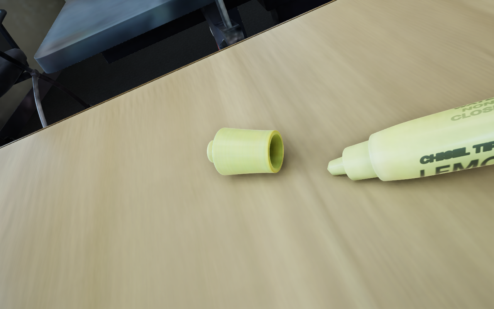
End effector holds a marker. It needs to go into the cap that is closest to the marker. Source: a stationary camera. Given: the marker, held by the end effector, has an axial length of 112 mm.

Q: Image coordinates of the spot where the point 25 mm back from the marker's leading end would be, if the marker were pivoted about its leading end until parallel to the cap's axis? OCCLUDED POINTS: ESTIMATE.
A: (402, 170)
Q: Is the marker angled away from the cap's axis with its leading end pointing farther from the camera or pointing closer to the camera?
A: Farther
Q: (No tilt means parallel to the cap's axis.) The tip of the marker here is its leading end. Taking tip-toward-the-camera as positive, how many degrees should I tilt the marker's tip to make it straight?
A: 13.7 degrees
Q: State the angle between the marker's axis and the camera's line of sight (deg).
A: 62.8
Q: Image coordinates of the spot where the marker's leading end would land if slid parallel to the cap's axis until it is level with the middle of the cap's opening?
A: (282, 168)
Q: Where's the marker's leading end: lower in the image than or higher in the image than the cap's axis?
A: Lower
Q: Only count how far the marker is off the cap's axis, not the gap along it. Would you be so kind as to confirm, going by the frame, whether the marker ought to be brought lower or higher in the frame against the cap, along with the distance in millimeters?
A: Higher, 6.2 mm
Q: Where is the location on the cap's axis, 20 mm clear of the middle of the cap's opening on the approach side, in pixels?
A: (330, 151)
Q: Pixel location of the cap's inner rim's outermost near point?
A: (269, 151)
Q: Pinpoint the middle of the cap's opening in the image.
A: (276, 151)
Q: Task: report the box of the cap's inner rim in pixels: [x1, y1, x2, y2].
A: [269, 134, 282, 168]
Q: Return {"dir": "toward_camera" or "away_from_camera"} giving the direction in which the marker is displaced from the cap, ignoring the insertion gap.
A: {"dir": "away_from_camera"}
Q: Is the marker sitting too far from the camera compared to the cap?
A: Yes
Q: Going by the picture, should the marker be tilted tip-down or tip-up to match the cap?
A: tip-up
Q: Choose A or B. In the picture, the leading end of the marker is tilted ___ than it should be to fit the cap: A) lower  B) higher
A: A
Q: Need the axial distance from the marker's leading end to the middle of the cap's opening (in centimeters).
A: 1.74
